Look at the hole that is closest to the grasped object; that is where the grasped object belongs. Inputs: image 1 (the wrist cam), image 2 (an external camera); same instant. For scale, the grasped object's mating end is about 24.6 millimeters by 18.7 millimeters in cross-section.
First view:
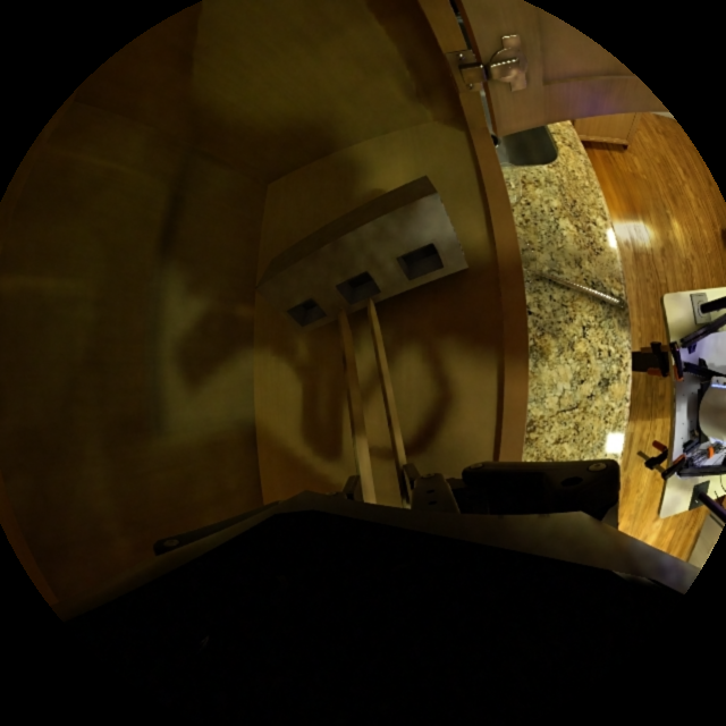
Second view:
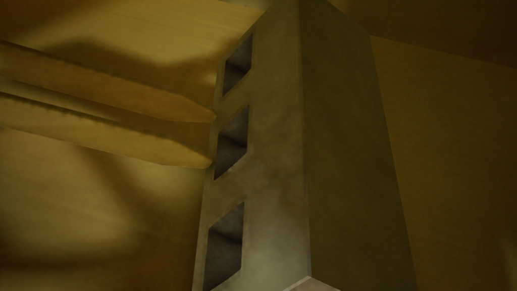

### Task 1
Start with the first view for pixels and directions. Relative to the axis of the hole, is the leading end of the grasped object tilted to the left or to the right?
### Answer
left
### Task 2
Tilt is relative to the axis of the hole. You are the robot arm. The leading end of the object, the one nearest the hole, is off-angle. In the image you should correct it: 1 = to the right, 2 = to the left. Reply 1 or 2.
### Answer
1
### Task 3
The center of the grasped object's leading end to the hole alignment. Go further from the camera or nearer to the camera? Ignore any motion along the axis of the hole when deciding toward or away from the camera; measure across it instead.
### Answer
nearer
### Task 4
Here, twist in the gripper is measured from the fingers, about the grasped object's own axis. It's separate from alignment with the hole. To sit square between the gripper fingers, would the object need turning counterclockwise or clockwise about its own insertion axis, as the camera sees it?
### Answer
Clockwise
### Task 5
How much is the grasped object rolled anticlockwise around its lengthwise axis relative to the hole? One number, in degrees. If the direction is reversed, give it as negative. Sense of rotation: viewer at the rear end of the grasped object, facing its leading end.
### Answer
-9
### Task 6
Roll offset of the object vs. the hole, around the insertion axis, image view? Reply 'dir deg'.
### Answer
cw 9
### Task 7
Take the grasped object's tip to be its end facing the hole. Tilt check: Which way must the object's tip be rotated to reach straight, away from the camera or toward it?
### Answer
The tip must be rotated 9° away from the camera.
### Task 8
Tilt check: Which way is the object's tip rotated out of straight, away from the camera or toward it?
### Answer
The tip is rotated 9° toward the camera.
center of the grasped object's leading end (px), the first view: (356, 305)
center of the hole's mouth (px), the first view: (358, 288)
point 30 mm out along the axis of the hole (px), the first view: (355, 318)
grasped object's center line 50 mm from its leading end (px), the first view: (366, 366)
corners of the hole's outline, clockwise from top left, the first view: (334, 286), (367, 270), (382, 292), (350, 305)
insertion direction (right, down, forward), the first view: [0.05, -0.79, 0.61]
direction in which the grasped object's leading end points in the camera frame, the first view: [-0.14, -0.88, 0.45]
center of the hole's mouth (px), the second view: (231, 142)
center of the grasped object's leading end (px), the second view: (212, 139)
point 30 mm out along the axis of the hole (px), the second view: (163, 104)
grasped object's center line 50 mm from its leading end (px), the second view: (85, 105)
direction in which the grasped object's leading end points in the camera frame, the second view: [0.91, 0.24, 0.33]
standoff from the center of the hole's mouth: 2.1 mm
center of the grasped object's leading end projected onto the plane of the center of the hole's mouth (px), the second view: (217, 141)
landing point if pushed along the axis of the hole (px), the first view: (356, 303)
